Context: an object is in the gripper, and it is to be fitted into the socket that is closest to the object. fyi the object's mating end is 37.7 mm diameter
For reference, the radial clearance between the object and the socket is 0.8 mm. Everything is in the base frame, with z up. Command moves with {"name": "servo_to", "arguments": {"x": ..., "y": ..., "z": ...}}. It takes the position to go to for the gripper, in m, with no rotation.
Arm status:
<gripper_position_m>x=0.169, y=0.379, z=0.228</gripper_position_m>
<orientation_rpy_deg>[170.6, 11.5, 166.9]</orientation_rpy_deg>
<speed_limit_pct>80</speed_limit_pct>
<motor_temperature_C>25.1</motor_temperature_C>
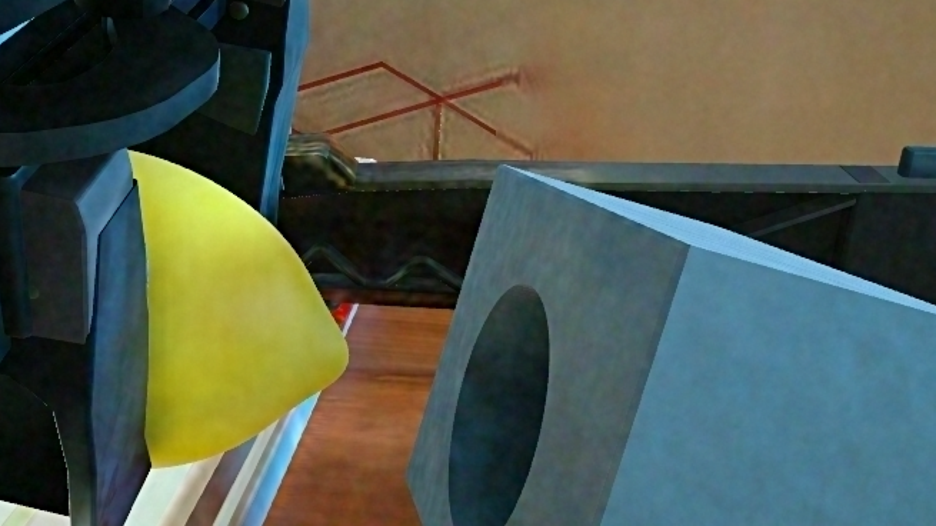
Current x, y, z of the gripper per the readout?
x=0.169, y=0.379, z=0.228
